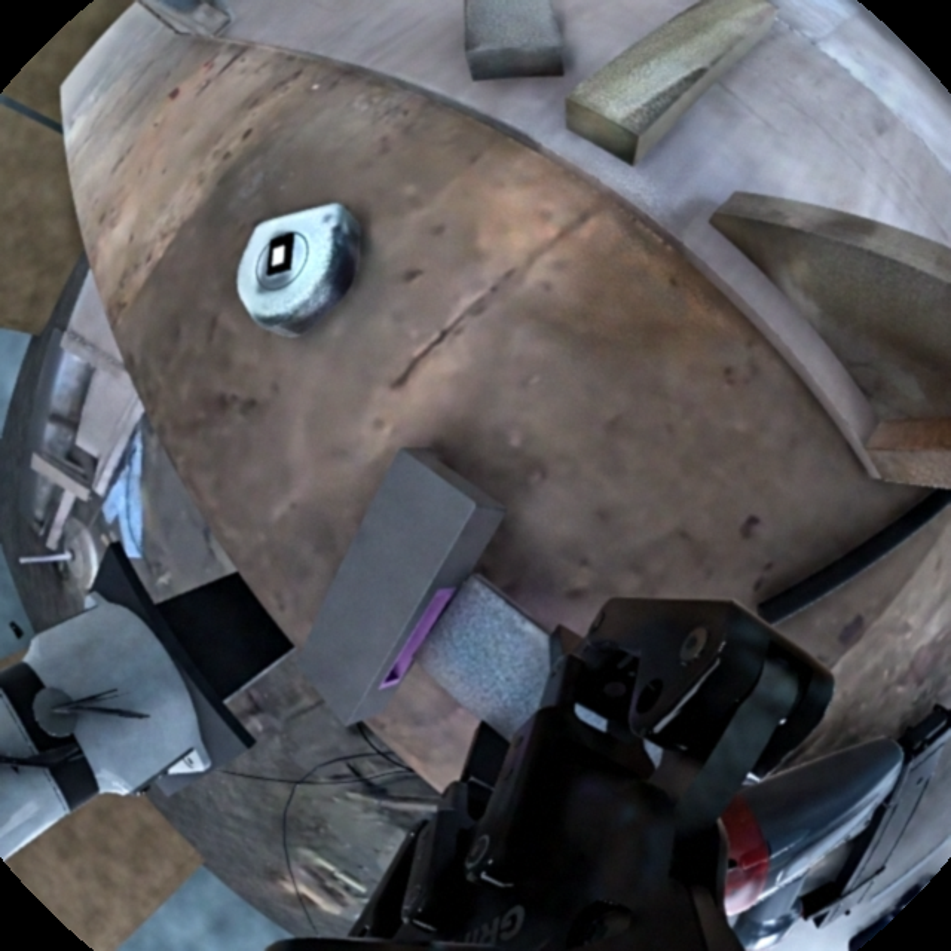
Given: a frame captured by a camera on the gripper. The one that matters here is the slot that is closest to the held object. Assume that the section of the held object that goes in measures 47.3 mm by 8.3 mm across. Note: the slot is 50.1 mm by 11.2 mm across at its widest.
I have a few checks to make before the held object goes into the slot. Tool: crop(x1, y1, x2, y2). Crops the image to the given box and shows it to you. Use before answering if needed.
crop(340, 490, 560, 710)
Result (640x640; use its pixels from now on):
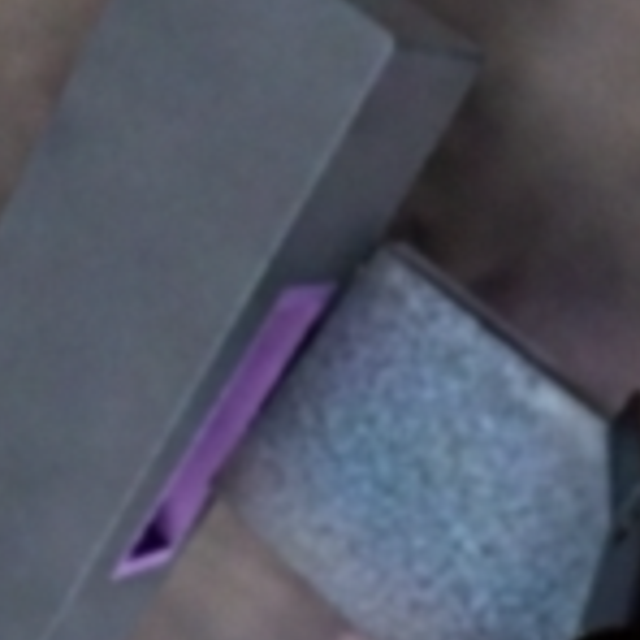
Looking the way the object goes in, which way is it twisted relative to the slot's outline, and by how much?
Clockwise, 5°
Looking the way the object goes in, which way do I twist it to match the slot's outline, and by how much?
Counterclockwise, 5°
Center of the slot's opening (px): (219, 440)
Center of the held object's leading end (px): (300, 365)
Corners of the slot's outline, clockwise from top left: (275, 310), (322, 303), (171, 547), (123, 563)
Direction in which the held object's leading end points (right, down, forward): [-0.72, -0.49, 0.49]
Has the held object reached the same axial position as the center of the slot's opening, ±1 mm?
Yes
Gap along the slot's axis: 0.2 mm
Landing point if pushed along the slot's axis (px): (299, 364)
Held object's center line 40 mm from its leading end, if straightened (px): (505, 546)
